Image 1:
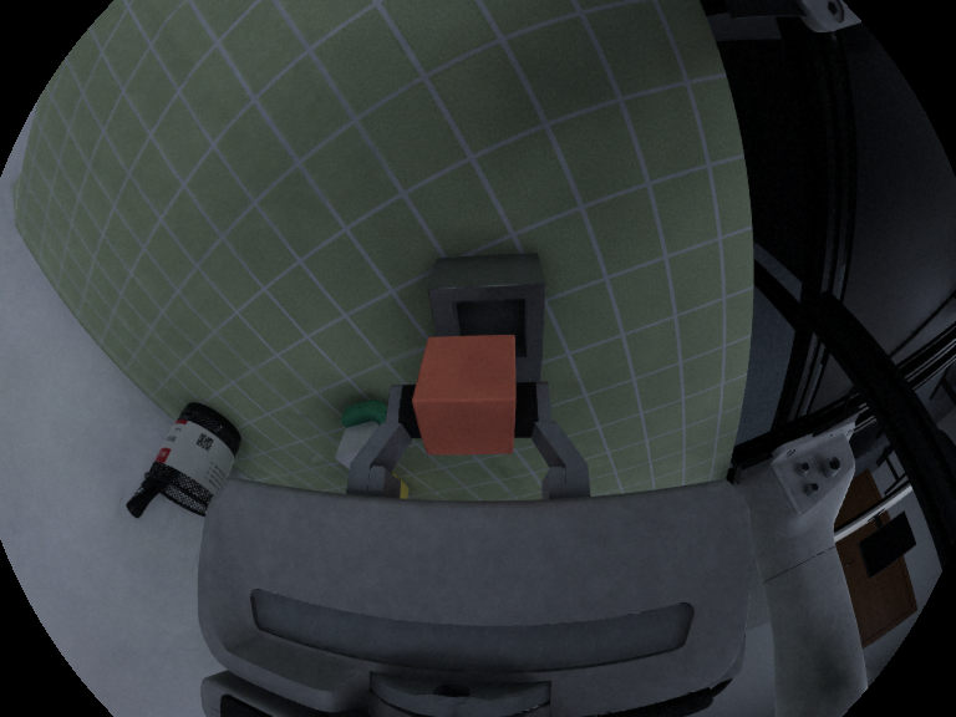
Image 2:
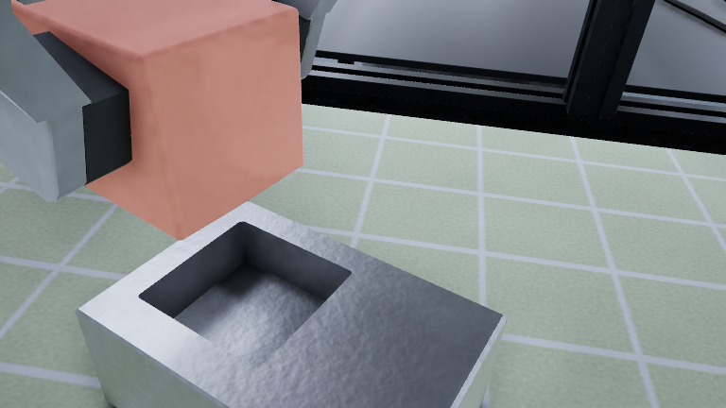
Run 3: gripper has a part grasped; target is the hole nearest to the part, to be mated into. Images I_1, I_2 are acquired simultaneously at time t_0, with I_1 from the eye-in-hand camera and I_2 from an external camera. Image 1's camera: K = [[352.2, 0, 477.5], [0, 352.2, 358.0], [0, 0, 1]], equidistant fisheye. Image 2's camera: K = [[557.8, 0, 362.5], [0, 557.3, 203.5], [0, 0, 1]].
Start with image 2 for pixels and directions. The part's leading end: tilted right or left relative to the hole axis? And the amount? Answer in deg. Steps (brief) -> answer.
Leading end at x=186, y=168
30 mm back along its center line: x=165, y=24
If it were straight, that would be at x=164, y=23
The difference has a component of 1.1 px right
At about 5.99 px/mm, that's 1.1 / 5.99 = 0.2 mm
Its rear end leans asin(0.2 / 30) = 0° that way
So: 0 degrees
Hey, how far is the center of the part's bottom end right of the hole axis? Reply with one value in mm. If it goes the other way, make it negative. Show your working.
Leading end at x=186, y=168, hole at x=248, y=283
Gap along the axis ≈ 34.2 mm
Pushed straight in, it lands at x=204, y=288
Its miss has a component of 44.7 px left
Scale that way ≈ 4.23 px/mm
Offset = 44.7 / 4.23 = 10.6 mm
So: -10.6
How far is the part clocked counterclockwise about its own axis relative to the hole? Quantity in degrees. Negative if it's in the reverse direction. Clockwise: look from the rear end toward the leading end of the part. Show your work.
Across its leading end, its midline runs from x=114, y=207 to x=244, y=136
Matched to the hole, that would run from x=116, y=208 to x=242, y=135
So it's rolled about 2° clockwise
So: -2
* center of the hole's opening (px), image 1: x=491, y=330
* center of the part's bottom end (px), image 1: x=473, y=366
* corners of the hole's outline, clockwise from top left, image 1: x=451, y=302, x=527, y=298, x=526, y=356, x=459, y=359
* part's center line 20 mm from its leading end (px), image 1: x=471, y=403
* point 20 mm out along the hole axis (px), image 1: x=491, y=357
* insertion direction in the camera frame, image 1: [0.03, -0.67, 0.74]
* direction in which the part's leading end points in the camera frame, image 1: [0.04, -0.69, 0.72]
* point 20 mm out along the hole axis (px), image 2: x=243, y=219
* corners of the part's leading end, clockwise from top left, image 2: x=57, y=173, x=190, y=112, x=305, y=163, x=180, y=246
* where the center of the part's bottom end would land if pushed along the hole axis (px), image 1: x=475, y=319
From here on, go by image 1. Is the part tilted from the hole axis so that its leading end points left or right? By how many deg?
right, 1 degree
